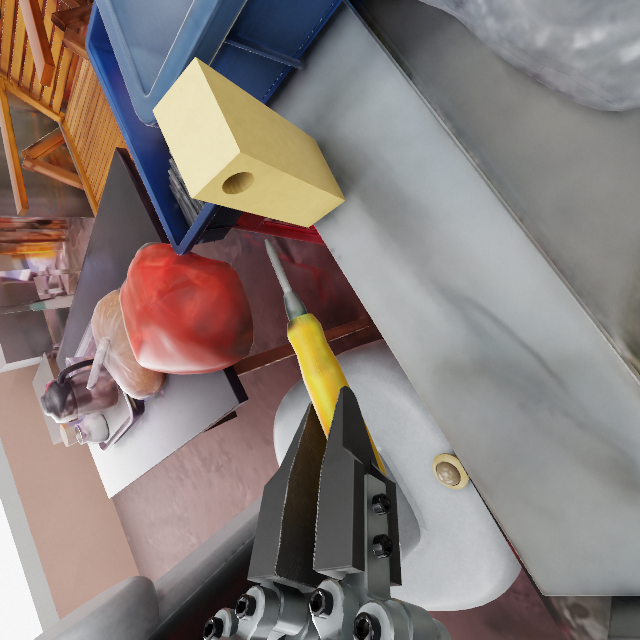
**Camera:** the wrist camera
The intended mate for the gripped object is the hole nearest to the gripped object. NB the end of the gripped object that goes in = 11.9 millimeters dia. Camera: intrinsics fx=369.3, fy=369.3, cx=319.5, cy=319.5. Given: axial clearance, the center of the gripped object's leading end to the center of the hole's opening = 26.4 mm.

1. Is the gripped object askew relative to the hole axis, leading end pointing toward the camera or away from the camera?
Away
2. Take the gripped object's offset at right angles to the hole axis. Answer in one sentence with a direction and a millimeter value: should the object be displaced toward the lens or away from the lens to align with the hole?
It should be displaced 4.0 mm toward the lens.
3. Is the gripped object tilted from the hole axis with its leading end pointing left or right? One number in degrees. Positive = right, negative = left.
2
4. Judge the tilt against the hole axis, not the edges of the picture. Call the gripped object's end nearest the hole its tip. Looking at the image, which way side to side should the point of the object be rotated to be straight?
Left
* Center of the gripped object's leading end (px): (266, 239)
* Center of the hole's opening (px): (238, 183)
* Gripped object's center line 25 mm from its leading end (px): (287, 291)
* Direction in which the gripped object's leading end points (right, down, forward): [-0.38, -0.89, 0.23]
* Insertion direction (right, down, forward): [-0.43, -0.89, 0.14]
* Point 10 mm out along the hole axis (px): (247, 203)
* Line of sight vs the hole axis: 59°
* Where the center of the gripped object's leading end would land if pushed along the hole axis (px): (242, 187)
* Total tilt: 6°
